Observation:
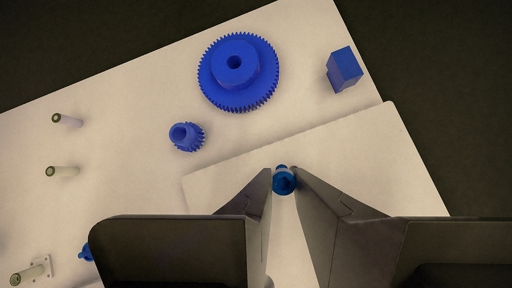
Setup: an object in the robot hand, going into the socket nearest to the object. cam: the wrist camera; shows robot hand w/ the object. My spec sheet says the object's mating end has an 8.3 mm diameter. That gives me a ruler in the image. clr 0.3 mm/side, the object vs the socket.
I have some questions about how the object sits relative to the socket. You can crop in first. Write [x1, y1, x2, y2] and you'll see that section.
[220, 120, 320, 220]
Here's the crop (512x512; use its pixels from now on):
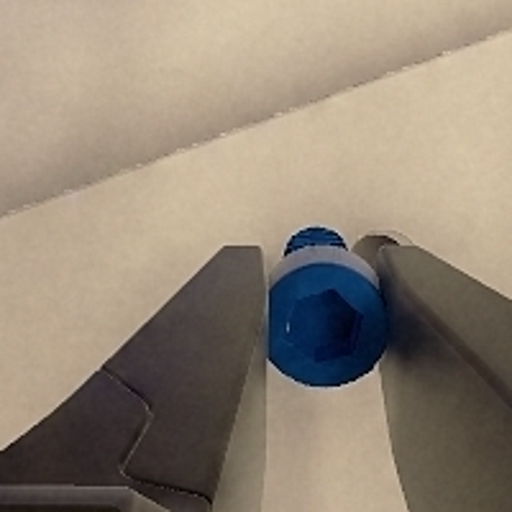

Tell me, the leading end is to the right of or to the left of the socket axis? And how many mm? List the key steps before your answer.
Leading end at [316, 258], socket at [384, 266]
Gap along the axis ≈ 4.5 mm
Pushed straight in, it lands at [316, 258]
Its miss has a component of 68.0 px left
Scale that way ≈ 7.94 px/mm
Offset = 68.0 / 7.94 = 8.6 mm
Final answer: 8.6 mm left

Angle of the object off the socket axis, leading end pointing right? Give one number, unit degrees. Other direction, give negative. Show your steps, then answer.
Leading end at [316, 258]
20 mm back along its center line: [322, 304]
If it were straight, that would be at [318, 254]
The difference has a component of 3.4 px right
At about 9.63 px/mm, that's 3.4 / 9.63 = 0.4 mm
Its tail end leans asin(0.4 / 20) = 1° that way, so its leading end points left
Final answer: -1

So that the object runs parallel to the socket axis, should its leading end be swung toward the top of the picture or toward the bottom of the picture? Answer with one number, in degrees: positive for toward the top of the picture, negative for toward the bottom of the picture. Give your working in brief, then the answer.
Leading end at [316, 258]
20 mm back along its center line: [322, 304]
If it were straight, that would be at [318, 254]
The difference has a component of 49.2 px toward the bottom of the picture
At about 9.67 px/mm, that's 49.2 / 9.67 = 5.1 mm
Its tail end leans asin(5.1 / 20) = 15° that way, so its leading end points toward the top of the picture
Final answer: -15

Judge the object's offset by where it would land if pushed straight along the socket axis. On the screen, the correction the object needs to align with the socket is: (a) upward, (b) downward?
(b) downward

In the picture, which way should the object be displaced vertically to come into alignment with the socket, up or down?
Down
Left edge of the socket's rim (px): [347, 266]
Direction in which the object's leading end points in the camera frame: [0.09, -0.11, 0.99]
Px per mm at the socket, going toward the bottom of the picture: 8.0
